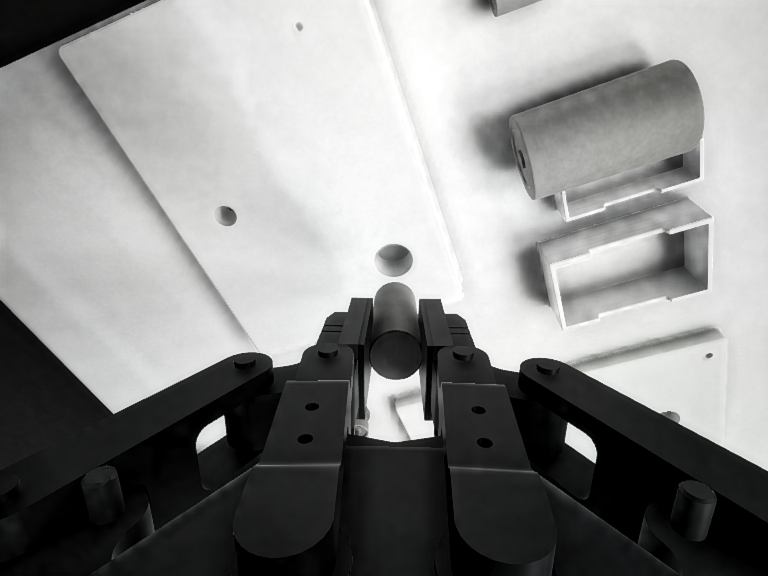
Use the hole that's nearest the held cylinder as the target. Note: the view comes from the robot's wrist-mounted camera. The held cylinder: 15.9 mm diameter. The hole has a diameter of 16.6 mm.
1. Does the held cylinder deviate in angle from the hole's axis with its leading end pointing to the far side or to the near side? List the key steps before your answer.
If it were straight, the held cylinder would be seen about 36° from end-on
It's seen about 19° from end-on
Its rear end leans 36 - 19 = 17° to the near side, so its leading end points to the far side
=> far side
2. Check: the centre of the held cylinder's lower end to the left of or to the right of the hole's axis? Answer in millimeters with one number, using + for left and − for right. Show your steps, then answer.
Leading end at [394, 301], hole at [393, 261]
Gap along the axis ≈ 30.3 mm
Pushed straight in, it lands at [393, 260]
Its miss has a component of 0.2 px left
Scale that way ≈ 2.28 px/mm
Offset = 0.2 / 2.28 = 0.1 mm
=> +0.1
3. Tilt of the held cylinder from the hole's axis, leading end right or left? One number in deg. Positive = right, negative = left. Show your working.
Leading end at [394, 301]
30 mm back along its center line: [395, 330]
If it were straight, that would be at [396, 353]
The difference has a component of 0.4 px left
At about 3.02 px/mm, that's 0.4 / 3.02 = 0.1 mm
Its rear end leans asin(0.1 / 30) = 0° that way
=> 0
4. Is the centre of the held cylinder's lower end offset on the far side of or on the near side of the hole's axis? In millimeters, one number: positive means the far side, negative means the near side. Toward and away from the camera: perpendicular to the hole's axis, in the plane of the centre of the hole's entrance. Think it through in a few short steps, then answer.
Leading end at [394, 301], hole at [393, 261]
Gap along the axis ≈ 30.3 mm
Pushed straight in, it lands at [393, 260]
Its miss has a component of 0.3 px to the near side
Scale that way ≈ 1.96 px/mm
Offset = 0.3 / 1.96 = 0.2 mm
=> -0.2
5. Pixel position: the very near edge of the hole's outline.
[392, 244]
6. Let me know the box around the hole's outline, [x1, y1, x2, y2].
[374, 244, 412, 277]
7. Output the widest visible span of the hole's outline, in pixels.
38 px
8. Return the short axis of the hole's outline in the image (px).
33 px
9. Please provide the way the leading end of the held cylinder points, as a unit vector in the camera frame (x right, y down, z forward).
[0.01, -0.30, 0.95]
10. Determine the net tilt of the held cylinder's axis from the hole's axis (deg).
17°
